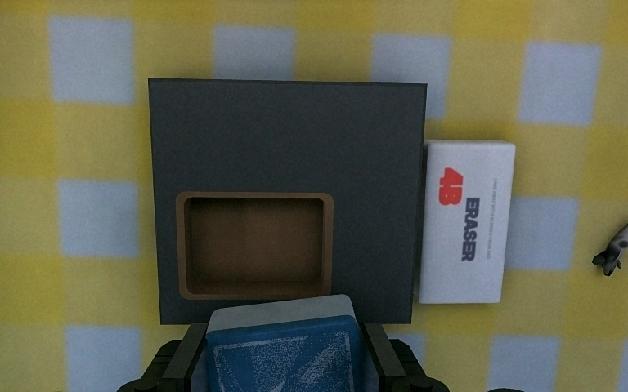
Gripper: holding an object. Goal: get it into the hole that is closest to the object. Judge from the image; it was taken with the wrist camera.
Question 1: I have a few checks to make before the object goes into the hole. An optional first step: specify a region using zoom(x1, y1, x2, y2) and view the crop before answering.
zoom(120, 52, 460, 392)
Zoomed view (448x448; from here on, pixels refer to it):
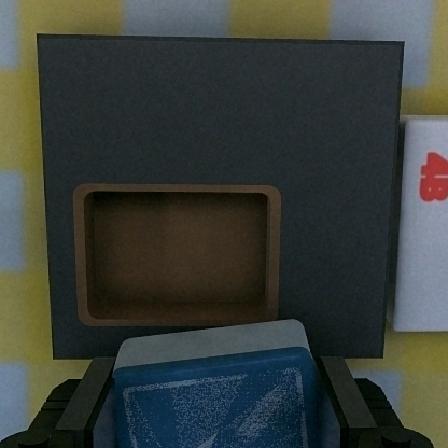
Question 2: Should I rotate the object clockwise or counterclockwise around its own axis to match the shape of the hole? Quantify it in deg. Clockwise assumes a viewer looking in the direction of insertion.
Clockwise, 7.3°
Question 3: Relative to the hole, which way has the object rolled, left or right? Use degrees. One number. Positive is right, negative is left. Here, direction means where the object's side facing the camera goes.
-7.3
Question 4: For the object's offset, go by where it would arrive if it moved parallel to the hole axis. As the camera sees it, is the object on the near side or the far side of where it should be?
the far side
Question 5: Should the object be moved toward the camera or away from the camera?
toward the camera
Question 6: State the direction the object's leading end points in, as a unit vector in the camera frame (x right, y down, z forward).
[-0.04, -0.25, 0.97]
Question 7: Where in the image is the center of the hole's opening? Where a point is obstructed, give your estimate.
(178, 257)
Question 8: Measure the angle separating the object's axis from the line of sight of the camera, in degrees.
30.5°
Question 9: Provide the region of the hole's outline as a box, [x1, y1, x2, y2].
[83, 190, 271, 319]
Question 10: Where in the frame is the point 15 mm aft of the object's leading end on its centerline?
(218, 420)
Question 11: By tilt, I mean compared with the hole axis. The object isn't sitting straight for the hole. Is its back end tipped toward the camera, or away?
Away
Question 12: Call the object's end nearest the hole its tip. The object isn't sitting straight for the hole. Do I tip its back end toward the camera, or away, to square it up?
Toward
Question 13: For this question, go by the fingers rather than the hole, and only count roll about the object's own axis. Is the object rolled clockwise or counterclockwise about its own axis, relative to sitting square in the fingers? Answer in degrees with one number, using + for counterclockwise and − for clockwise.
+7.3
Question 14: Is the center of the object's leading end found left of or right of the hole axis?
Right
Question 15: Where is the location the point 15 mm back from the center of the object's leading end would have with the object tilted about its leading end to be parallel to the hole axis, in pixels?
(218, 418)
